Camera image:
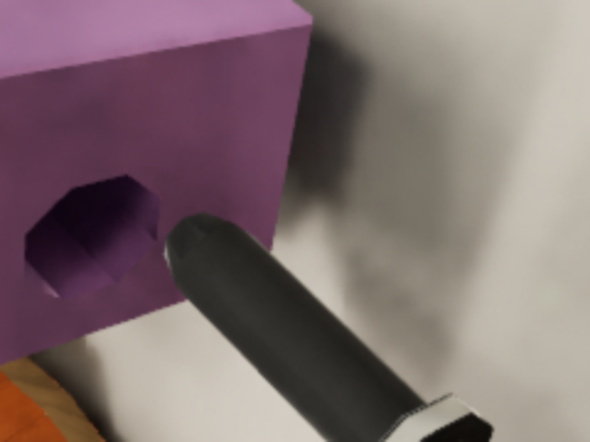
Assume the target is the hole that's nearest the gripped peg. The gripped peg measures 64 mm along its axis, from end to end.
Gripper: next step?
Shift the gripped peg 6 mm to the left and 3 mm further from the camera. Then push it straight in.
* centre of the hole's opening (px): [94, 238]
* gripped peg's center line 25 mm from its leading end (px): [375, 420]
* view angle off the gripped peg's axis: 51°
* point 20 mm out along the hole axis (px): [226, 374]
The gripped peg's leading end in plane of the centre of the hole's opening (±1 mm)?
no
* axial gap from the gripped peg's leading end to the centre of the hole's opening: 9 mm
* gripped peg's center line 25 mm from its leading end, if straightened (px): [377, 418]
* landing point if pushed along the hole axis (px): [128, 176]
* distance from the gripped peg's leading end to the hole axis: 7 mm
